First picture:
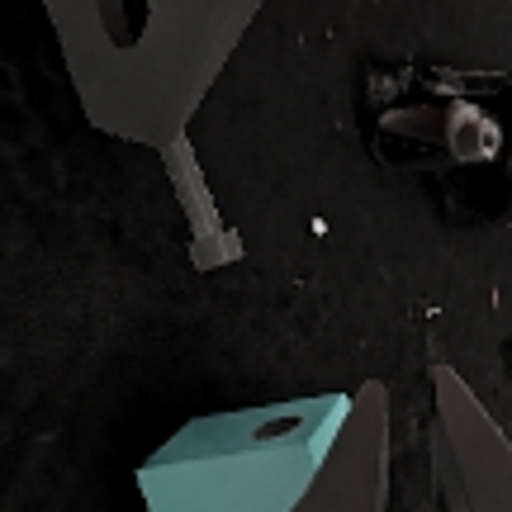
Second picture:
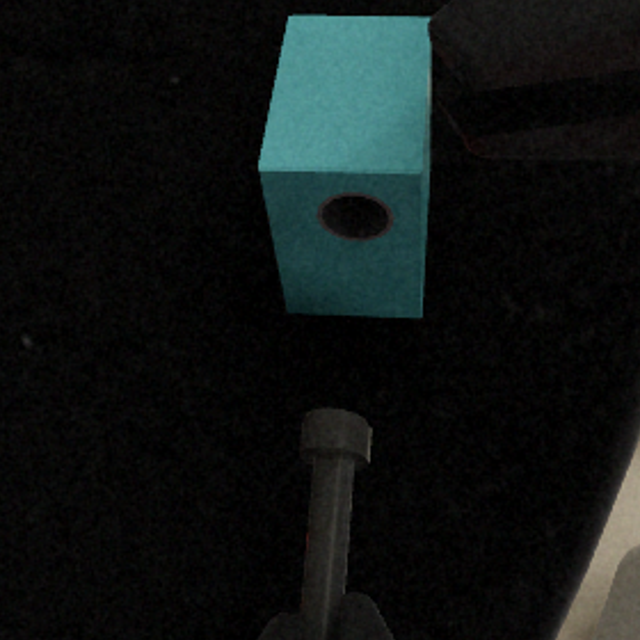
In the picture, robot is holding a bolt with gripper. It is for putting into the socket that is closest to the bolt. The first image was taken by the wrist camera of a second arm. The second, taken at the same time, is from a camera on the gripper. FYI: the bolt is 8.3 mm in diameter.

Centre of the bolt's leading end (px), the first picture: (222, 265)
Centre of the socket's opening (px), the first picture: (277, 427)
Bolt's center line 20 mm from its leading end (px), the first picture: (177, 152)
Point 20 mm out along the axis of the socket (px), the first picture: (243, 321)
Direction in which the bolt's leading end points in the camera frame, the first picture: [0.34, 0.93, 0.15]
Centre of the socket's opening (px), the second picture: (355, 217)
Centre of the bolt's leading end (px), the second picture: (337, 419)
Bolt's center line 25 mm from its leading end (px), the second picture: (318, 627)
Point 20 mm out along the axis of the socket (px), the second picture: (341, 343)
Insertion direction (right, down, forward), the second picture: [0.06, -0.87, 0.49]
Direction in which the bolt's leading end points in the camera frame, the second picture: [0.07, -0.91, 0.41]
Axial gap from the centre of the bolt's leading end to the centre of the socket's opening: 30.4 mm
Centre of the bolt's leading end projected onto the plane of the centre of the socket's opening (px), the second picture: (358, 218)
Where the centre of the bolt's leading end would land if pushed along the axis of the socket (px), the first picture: (275, 428)

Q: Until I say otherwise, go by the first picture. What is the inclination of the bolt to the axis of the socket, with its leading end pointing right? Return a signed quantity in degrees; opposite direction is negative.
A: 4

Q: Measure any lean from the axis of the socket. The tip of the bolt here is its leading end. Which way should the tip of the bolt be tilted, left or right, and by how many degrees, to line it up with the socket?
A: Left, 4 degrees

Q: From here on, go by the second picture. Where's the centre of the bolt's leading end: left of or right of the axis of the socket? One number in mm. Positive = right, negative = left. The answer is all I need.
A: 0.4
